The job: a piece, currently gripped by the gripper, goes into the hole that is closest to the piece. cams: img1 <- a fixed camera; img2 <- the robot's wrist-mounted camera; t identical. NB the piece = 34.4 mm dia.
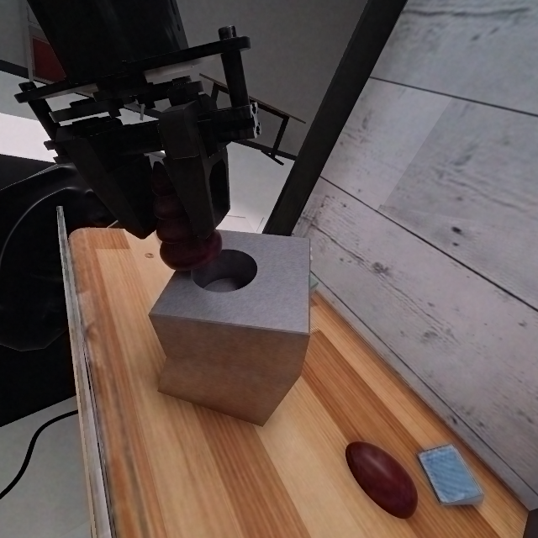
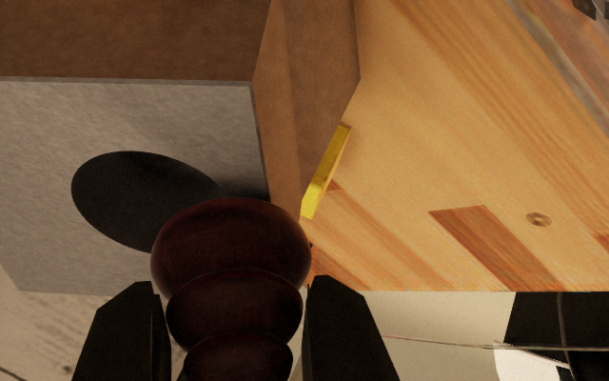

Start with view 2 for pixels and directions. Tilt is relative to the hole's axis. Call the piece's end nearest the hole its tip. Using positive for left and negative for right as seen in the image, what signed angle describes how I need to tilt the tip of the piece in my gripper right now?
-13°
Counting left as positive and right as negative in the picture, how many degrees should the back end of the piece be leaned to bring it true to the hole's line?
13°
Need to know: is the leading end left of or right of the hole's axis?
right
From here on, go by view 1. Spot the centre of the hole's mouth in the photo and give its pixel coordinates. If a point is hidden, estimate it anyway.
(224, 268)
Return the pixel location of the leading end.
(196, 256)
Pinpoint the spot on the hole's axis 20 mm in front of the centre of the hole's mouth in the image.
(221, 239)
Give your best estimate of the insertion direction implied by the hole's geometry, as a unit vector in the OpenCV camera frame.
[-0.04, 0.76, 0.65]
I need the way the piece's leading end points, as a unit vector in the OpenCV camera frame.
[0.18, 0.79, 0.58]
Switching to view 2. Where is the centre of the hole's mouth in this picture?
(154, 208)
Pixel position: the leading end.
(230, 234)
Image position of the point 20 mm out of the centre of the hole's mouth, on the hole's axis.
(129, 284)
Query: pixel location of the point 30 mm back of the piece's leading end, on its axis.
(238, 360)
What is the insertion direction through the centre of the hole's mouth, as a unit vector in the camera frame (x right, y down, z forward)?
[0.10, -0.76, 0.64]
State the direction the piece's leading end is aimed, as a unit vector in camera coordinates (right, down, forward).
[-0.12, -0.78, 0.61]
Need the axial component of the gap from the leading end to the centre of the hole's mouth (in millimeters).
3 mm
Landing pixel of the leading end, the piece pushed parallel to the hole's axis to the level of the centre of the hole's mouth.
(232, 222)
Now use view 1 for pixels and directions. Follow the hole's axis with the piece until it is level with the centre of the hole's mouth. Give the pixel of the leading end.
(197, 261)
